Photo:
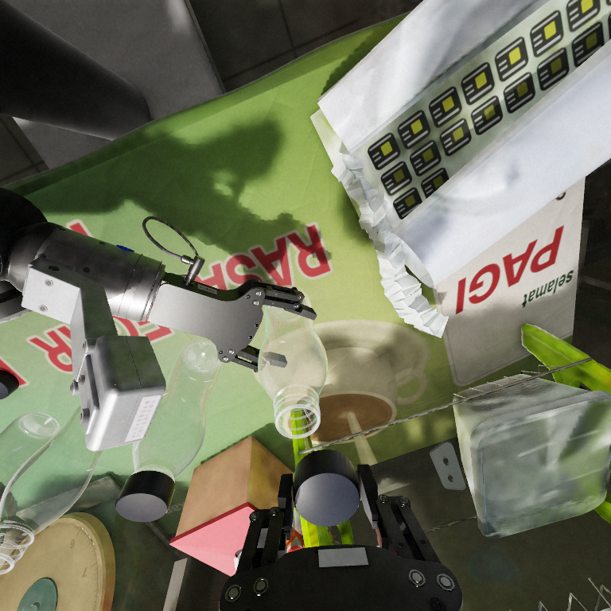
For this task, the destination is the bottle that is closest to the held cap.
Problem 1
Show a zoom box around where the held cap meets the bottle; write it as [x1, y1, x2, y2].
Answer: [200, 370, 370, 540]
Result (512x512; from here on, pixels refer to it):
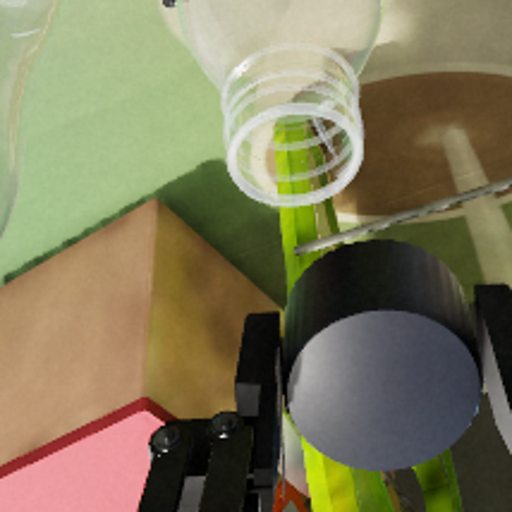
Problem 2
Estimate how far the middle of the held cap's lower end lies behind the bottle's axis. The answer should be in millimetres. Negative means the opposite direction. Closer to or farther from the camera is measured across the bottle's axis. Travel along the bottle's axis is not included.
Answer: 17
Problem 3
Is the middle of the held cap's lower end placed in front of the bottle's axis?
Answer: no
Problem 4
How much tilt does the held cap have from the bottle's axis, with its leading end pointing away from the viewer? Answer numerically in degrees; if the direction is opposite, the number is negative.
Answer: 13
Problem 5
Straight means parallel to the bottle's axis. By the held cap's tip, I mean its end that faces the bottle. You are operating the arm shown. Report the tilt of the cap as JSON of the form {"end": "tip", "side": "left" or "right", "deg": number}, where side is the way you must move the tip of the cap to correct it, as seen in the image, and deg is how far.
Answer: {"end": "tip", "side": "left", "deg": 3}
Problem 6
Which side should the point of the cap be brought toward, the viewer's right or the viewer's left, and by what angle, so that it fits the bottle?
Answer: The viewer's left, 3°
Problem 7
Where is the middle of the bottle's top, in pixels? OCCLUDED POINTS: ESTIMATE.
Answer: [296, 160]
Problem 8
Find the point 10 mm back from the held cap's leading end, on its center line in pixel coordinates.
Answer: [380, 358]
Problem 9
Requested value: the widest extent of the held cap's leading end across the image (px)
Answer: 184
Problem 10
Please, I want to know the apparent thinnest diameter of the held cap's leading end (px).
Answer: 156
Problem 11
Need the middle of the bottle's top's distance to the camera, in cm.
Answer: 21.8 cm
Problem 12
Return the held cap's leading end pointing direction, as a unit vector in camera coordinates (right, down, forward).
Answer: [-0.02, -0.20, 0.98]
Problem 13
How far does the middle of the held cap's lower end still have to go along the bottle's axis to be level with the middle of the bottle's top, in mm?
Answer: 31 mm
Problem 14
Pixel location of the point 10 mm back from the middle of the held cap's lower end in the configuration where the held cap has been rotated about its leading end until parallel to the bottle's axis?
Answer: [384, 366]
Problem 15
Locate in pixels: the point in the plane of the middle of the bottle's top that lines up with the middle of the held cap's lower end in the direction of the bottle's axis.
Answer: [355, 198]
